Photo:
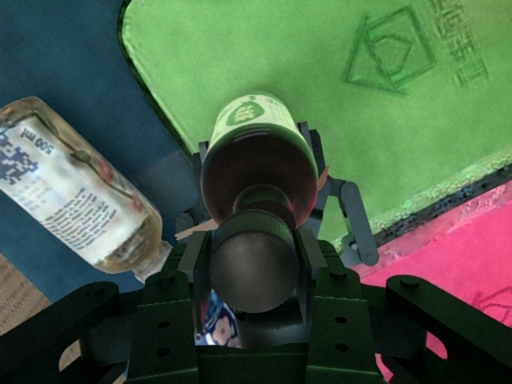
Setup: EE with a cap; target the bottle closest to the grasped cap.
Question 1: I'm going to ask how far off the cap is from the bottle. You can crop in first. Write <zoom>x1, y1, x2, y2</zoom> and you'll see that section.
<zoom>180, 200, 320, 340</zoom>
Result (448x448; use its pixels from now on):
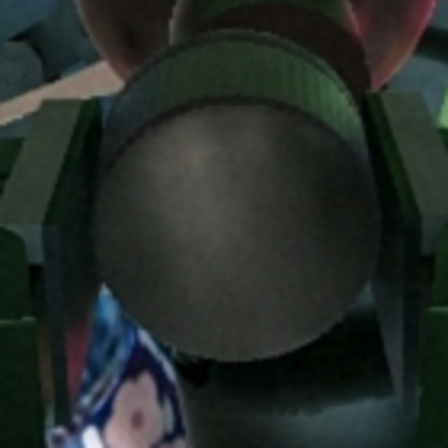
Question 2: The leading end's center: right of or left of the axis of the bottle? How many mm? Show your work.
Leading end at (234, 150), bottle at (269, 95)
Gap along the axis ≈ 14.2 mm
Pushed straight on, it lands at (231, 99)
Its miss has a component of 38.0 px left
Scale that way ≈ 7.39 px/mm
Offset = 38.0 / 7.39 = 5.1 mm
Final answer: 5.1 mm left
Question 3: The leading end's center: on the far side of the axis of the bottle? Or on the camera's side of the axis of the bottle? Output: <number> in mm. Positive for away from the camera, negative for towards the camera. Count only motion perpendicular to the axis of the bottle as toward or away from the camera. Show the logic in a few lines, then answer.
Leading end at (234, 150), bottle at (269, 95)
Gap along the axis ≈ 14.2 mm
Pushed straight on, it lands at (231, 99)
Its miss has a component of 1.2 px away from the camera
Scale that way ≈ 6.62 px/mm
Offset = 1.2 / 6.62 = 0.2 mm
Final answer: 0.2
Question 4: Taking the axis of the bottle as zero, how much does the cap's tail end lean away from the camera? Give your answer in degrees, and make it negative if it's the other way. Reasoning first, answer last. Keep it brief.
If it were straight, the cap would be seen about 29° from end-on
It's seen about 24° from end-on
Its tail end leans 29 - 24 = 5° towards the camera, so its leading end points away from the camera
Final answer: -5
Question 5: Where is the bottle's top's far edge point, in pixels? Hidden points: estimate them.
(275, 185)
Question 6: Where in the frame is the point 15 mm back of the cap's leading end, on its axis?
(235, 205)
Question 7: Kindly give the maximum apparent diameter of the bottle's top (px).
205
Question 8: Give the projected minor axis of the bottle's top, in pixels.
183
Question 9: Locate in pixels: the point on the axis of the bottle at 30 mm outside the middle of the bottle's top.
(282, 214)
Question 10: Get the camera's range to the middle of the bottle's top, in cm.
17.4 cm
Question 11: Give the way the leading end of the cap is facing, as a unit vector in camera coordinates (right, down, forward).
[-0.01, -0.28, 0.96]
